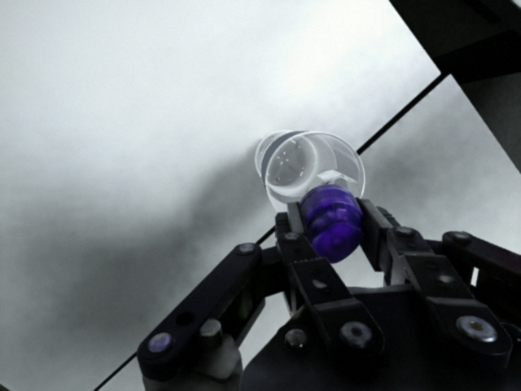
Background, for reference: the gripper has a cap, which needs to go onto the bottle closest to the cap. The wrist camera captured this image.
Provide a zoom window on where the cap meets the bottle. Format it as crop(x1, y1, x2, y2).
crop(270, 120, 410, 260)
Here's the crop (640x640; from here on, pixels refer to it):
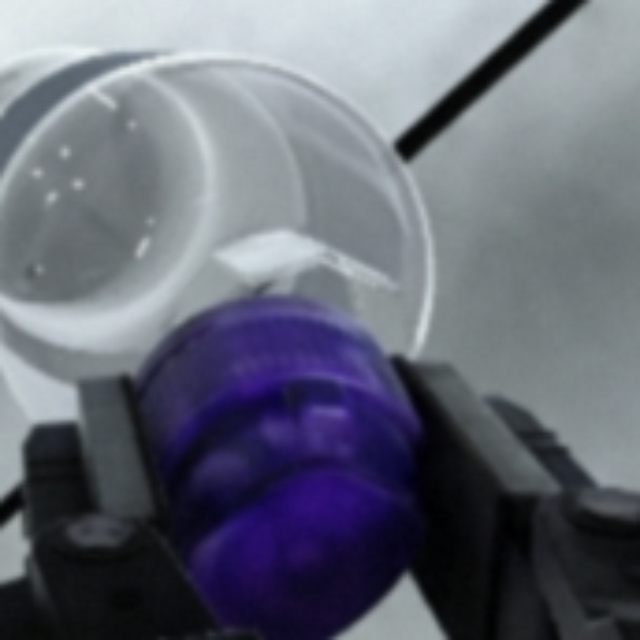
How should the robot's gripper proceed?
Tilt the cap's rear end 4 deg right and 17 deg toward the top of the picture, pivoting on its leading end. Shift the cap 8.9 mm right and 4.9 mm toward the top of the picture. Then guide it straight on.
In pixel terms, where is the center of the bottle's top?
x=315, y=358
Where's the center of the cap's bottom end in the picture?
x=258, y=414
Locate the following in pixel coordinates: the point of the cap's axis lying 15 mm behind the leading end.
x=284, y=488
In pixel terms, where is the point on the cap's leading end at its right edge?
x=395, y=416
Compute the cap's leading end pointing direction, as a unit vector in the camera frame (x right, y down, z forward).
[0.01, -0.49, 0.87]
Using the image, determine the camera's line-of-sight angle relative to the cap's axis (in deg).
34
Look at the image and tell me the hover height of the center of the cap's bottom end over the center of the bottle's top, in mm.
7.0
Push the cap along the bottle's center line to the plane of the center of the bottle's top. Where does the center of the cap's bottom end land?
x=242, y=398
